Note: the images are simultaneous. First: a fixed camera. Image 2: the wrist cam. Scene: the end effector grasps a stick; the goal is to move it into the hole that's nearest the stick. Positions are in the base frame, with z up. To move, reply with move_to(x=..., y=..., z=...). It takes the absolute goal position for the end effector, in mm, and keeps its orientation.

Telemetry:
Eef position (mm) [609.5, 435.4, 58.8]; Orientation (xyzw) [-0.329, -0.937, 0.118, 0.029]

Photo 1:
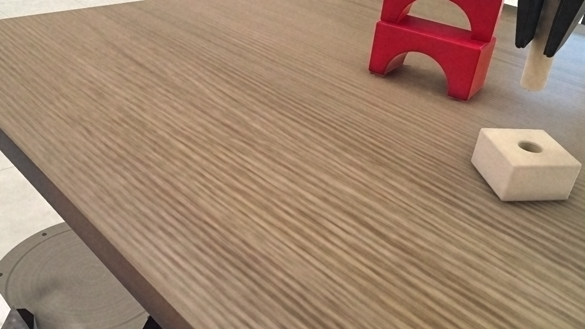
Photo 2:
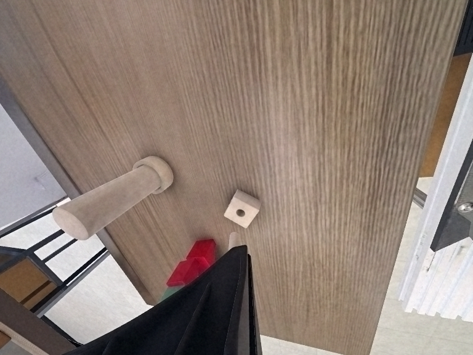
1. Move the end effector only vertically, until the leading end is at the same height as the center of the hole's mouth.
move_to(x=609.5, y=435.4, z=35.8)
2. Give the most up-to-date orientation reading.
[-0.329, -0.937, 0.118, 0.029]
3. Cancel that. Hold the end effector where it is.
move_to(x=609.5, y=435.4, z=58.8)
